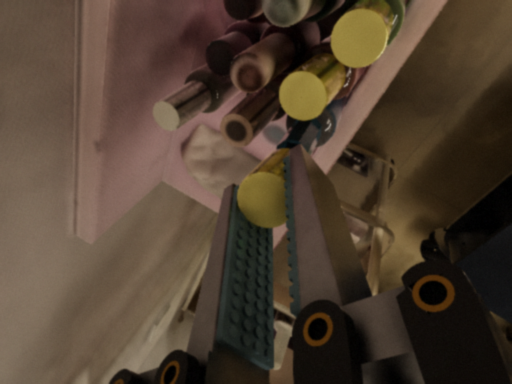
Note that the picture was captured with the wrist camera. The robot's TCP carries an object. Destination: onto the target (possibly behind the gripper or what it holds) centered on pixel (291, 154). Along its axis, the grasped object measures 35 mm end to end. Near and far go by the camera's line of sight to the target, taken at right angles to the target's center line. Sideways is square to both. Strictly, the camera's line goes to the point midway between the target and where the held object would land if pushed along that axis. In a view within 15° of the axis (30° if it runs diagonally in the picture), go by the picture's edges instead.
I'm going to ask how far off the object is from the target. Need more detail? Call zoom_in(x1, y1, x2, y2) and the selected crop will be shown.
zoom_in(190, 110, 350, 270)
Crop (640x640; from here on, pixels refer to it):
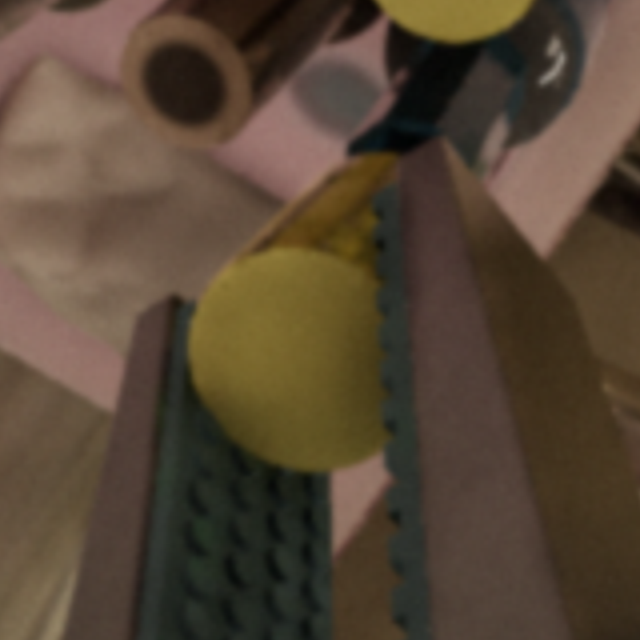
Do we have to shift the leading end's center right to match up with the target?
no
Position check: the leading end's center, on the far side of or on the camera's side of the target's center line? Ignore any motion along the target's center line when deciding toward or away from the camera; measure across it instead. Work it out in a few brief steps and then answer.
Leading end at (384, 247), target at (406, 179)
Gap along the axis ≈ 17.2 mm
Pushed straight on, it lands at (426, 175)
Its miss has a component of 13.2 px towards the camera
Scale that way ≈ 7.35 px/mm
Offset = 13.2 / 7.35 = 1.8 mm
Answer: camera's side
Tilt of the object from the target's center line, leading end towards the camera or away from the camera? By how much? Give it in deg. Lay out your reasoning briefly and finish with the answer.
If it were straight, the object would be seen about 34° from end-on
It's seen about 20° from end-on
Its tail end leans 34 - 20 = 14° towards the camera, so its leading end points away from the camera
Answer: away, 14 degrees
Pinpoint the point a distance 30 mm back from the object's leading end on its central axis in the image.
(315, 343)
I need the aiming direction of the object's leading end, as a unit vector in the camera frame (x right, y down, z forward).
[0.28, -0.33, 0.90]
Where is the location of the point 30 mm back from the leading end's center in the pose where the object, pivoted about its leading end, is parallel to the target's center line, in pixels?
(289, 409)
